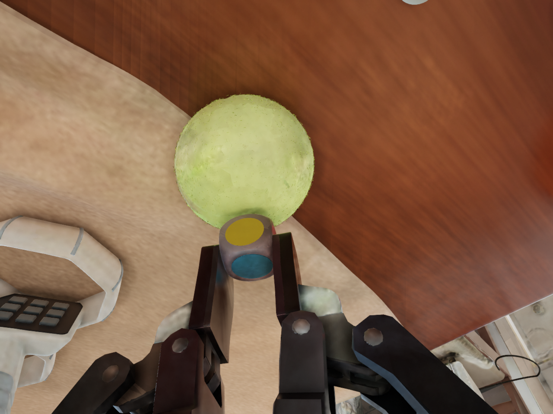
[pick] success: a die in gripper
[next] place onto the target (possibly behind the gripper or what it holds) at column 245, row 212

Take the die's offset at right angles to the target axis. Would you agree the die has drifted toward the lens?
No

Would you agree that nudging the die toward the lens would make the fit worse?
No
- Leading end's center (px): [250, 230]
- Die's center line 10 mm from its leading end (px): [250, 248]
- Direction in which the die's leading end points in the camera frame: [-0.06, -0.67, 0.74]
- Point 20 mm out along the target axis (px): [245, 248]
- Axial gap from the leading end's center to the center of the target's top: 8.0 mm
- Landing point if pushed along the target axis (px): [250, 216]
